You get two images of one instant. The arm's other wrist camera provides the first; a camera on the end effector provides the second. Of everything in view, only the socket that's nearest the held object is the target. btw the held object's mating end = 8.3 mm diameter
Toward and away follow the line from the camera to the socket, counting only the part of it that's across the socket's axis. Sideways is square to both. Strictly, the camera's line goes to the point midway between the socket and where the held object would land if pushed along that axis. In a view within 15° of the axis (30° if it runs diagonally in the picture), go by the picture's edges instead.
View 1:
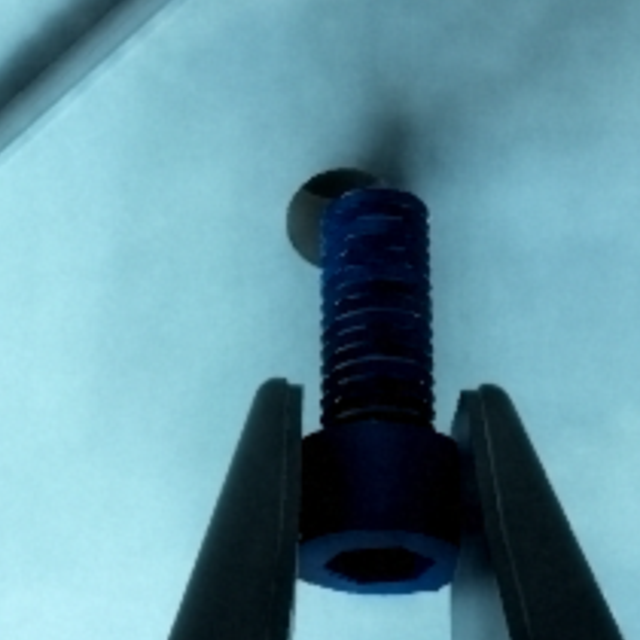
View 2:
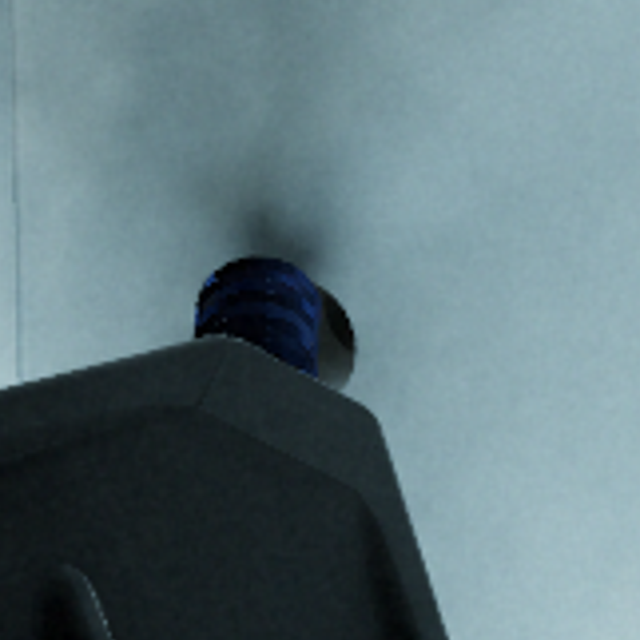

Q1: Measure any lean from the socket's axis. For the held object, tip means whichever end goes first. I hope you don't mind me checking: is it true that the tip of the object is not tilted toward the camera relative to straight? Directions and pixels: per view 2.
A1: Yes

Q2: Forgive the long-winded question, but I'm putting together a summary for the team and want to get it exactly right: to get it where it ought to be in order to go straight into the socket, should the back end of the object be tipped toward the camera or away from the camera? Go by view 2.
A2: Away

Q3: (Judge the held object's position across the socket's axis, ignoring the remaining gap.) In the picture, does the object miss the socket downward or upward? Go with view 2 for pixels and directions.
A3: It misses upward in the picture.

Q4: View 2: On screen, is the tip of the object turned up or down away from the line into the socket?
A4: up
